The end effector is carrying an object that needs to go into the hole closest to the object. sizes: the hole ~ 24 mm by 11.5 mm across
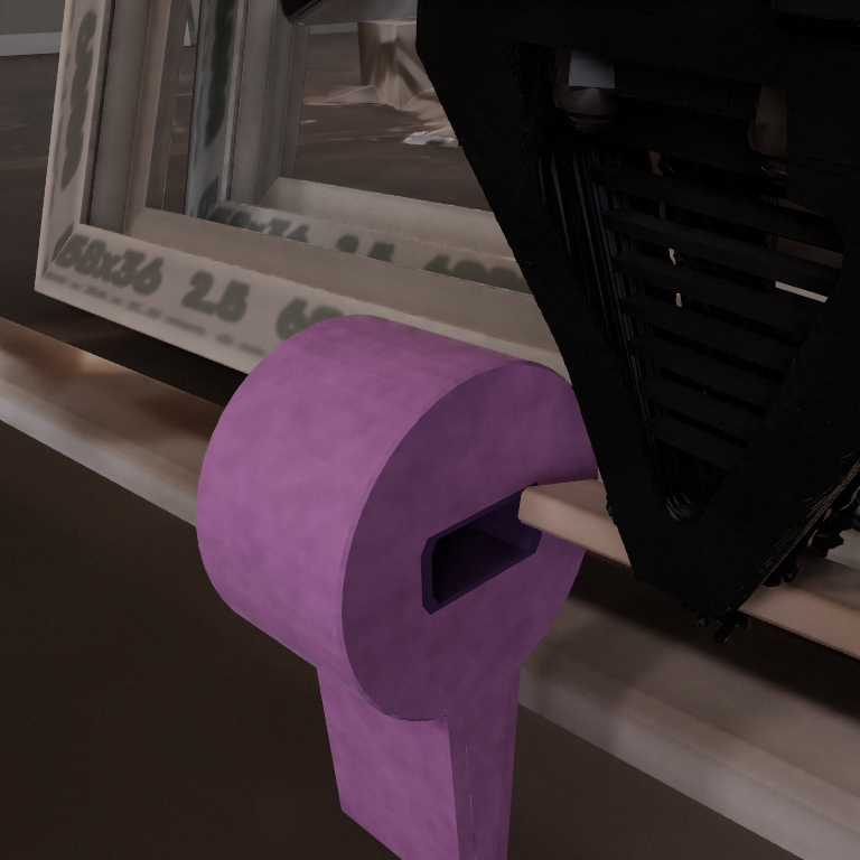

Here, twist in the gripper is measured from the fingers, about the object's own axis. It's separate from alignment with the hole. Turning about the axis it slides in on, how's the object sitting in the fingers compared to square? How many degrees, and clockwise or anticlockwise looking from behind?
16 degrees clockwise
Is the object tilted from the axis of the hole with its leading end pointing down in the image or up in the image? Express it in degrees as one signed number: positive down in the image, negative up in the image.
+1
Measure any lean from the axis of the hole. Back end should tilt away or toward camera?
away
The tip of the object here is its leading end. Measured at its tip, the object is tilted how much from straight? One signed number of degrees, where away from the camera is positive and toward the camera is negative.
+4°
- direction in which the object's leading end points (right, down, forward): [-0.67, -0.23, 0.70]
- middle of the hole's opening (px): x=485, y=546
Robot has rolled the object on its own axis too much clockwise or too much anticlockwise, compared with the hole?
clockwise
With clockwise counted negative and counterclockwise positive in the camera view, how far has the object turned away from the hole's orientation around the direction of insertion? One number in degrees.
-15°
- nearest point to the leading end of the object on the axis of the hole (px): x=523, y=563
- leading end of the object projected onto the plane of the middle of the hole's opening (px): x=519, y=484
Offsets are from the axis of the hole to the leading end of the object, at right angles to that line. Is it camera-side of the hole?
No.
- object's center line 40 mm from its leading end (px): x=793, y=587
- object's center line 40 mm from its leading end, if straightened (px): x=798, y=597
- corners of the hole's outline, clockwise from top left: x=431, y=543, x=533, y=488, x=532, y=548, x=433, y=607
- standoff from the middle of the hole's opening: 8.0 mm
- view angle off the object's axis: 54°
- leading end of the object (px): x=558, y=500
